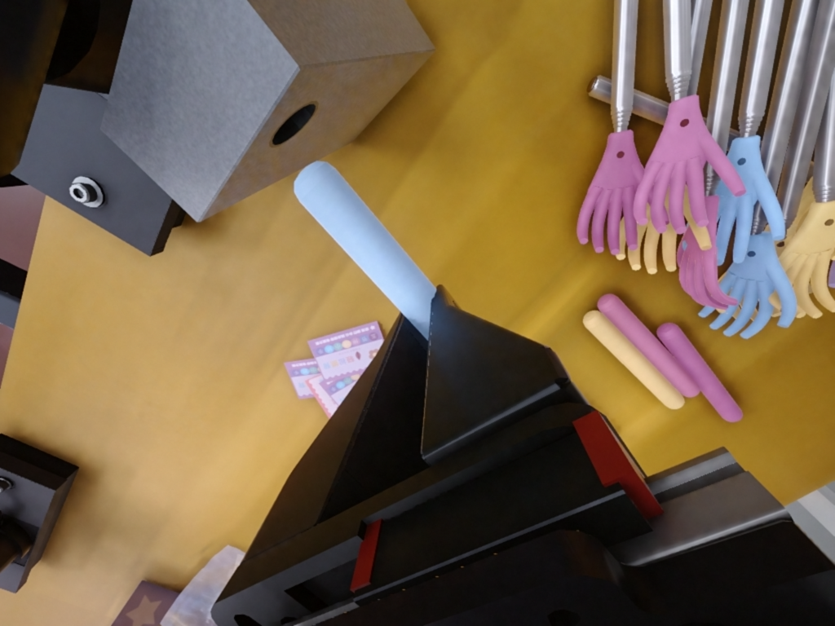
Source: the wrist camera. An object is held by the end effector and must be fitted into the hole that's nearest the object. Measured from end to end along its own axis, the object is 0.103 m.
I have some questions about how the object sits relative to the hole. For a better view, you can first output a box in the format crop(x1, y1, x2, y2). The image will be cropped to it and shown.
crop(150, 50, 430, 330)
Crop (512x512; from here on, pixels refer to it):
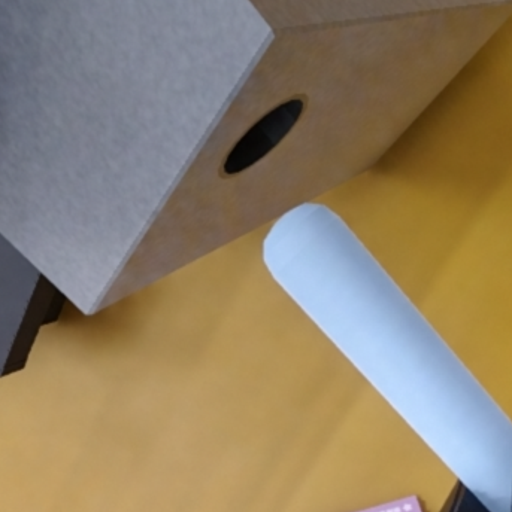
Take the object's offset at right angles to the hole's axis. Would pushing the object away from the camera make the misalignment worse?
No
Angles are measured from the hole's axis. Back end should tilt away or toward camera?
toward
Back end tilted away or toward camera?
away
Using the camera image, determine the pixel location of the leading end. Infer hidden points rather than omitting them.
(281, 218)
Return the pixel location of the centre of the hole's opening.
(263, 137)
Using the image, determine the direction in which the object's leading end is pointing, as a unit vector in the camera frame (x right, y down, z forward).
[-0.62, -0.69, -0.37]
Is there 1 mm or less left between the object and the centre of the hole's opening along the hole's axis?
no
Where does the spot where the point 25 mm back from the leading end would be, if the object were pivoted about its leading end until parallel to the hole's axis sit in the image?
(395, 349)
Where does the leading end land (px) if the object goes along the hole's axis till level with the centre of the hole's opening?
(220, 148)
